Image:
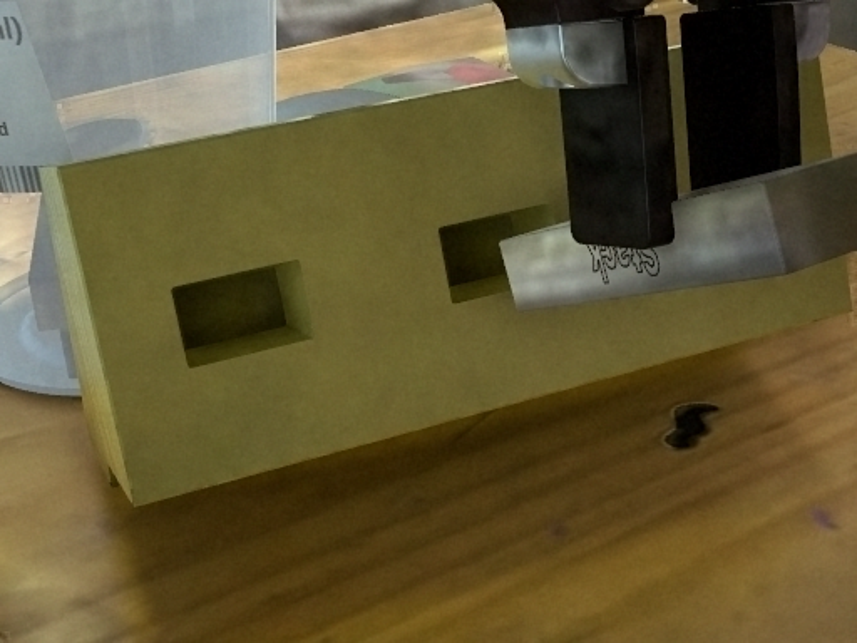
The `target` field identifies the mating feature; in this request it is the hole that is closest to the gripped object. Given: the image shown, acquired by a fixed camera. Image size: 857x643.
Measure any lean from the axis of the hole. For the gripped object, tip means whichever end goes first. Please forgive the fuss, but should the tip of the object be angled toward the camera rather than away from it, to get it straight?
No

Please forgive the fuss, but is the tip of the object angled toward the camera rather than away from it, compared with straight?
Yes

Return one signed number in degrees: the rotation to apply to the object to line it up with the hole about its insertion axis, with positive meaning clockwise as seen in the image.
2

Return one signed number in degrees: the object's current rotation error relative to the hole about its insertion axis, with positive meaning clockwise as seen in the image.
-2

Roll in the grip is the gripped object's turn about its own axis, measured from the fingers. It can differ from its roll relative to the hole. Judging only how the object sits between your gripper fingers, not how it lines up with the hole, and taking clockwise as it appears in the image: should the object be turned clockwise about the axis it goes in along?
Yes

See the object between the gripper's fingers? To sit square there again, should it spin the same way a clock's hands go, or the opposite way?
It should spin the same way as a clock's hands, by 5°.

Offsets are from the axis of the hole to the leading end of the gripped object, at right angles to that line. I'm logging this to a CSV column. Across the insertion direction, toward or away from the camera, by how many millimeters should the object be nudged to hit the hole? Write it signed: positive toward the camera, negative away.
6.8

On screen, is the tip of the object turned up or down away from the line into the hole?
down

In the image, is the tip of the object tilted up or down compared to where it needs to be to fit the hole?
down

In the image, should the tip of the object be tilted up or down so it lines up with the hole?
up
